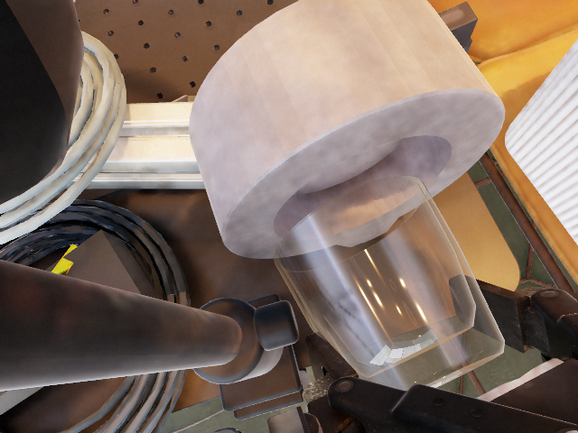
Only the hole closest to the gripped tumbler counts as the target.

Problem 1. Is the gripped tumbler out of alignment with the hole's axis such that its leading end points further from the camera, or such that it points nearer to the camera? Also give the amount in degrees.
5° further
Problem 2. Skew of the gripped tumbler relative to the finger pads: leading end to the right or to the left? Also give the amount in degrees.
1° left
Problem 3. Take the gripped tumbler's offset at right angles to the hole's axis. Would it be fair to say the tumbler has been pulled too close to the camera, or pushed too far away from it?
pushed
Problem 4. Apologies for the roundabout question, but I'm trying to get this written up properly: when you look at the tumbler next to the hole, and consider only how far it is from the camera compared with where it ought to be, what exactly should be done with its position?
Move it closer to the camera
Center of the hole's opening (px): [361, 196]
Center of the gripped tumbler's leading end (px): [350, 230]
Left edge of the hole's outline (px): [278, 235]
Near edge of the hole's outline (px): [347, 158]
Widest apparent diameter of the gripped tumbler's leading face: 169 px
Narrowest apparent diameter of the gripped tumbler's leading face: 61 px
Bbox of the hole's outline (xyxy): [273, 135, 451, 240]
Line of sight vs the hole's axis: 71°
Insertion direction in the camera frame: [-0.35, -0.86, 0.36]
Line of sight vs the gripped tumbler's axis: 69°
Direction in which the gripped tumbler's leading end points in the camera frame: [-0.39, -0.80, 0.45]
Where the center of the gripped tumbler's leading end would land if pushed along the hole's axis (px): [345, 220]
